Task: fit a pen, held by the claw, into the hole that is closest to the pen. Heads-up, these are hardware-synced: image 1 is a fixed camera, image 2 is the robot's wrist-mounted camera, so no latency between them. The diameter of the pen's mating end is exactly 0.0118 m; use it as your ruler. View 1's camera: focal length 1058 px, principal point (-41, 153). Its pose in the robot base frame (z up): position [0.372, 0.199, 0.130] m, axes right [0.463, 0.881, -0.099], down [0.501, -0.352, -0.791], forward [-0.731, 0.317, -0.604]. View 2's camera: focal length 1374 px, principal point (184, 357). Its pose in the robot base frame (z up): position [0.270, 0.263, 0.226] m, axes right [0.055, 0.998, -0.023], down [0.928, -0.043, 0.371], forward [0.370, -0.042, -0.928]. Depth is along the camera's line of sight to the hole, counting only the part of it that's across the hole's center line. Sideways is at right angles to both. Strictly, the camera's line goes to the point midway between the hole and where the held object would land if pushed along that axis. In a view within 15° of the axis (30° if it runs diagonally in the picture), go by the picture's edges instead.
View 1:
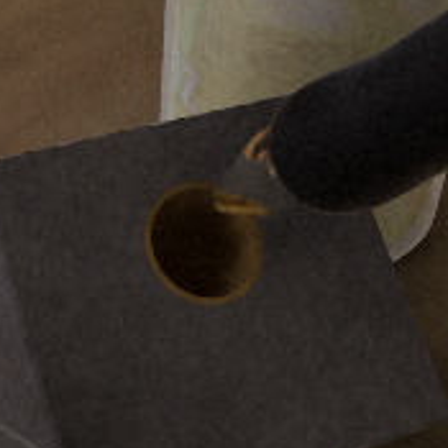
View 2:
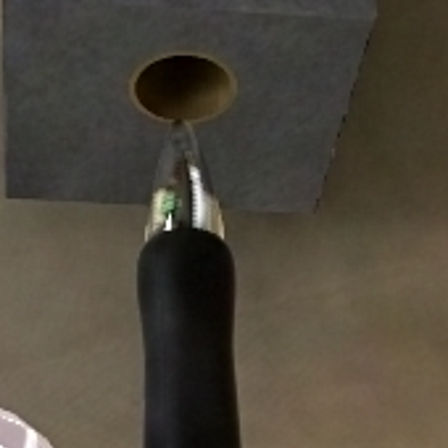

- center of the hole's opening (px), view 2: (183, 88)
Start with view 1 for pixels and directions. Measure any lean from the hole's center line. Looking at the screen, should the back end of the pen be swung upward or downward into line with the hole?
upward
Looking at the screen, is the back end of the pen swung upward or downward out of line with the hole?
downward
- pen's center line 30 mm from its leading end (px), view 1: (406, 114)
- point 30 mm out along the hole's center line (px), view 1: (354, 158)
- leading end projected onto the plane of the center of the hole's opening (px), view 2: (179, 74)
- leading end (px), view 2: (180, 124)
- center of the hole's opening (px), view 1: (204, 242)
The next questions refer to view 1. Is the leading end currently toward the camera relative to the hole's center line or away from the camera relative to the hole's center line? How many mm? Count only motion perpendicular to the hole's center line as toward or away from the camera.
0 mm
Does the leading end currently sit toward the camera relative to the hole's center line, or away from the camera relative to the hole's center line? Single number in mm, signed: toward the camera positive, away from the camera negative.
0
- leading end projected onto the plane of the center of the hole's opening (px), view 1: (190, 220)
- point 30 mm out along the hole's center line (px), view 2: (186, 285)
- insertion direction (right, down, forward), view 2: [-0.02, -0.86, 0.50]
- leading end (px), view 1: (222, 200)
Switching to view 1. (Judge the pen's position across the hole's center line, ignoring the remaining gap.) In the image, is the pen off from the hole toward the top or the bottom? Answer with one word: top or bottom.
top
